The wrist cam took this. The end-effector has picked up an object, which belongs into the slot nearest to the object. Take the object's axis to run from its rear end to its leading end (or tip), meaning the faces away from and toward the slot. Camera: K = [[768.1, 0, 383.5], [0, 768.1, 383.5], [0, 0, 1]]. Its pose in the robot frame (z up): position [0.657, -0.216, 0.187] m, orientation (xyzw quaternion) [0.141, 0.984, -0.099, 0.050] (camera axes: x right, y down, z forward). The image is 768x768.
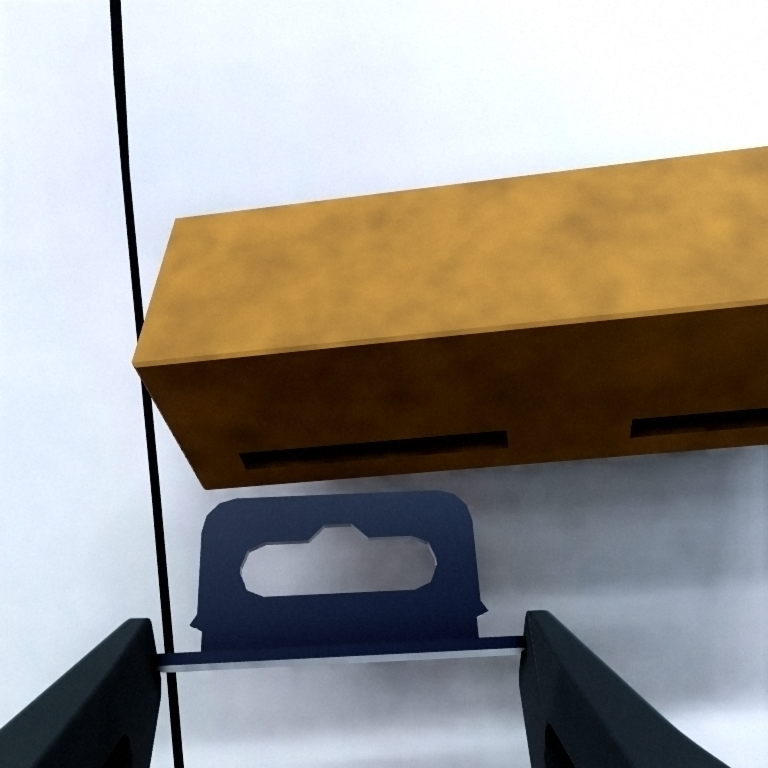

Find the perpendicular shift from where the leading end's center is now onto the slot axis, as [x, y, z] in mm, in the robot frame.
[-5.0, 1.6, -1.0]
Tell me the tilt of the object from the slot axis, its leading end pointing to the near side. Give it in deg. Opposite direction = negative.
16
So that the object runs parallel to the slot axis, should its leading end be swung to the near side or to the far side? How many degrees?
Far side, 16°
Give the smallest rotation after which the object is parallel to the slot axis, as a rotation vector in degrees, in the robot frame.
[16, -3, -1]
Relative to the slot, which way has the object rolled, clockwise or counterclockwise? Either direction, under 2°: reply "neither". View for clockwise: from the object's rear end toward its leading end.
Clockwise
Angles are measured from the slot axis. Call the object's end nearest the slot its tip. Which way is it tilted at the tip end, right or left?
left
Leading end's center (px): (337, 495)
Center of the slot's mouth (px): (372, 450)
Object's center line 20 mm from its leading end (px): (340, 629)
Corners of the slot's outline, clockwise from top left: (238, 453), (507, 430), (508, 447), (246, 469)
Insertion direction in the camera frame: [0.00, -0.75, 0.66]
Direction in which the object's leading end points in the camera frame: [-0.05, -0.90, 0.43]
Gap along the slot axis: 9.0 mm
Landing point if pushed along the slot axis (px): (339, 449)
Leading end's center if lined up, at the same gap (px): (371, 497)
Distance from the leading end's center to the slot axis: 5.4 mm
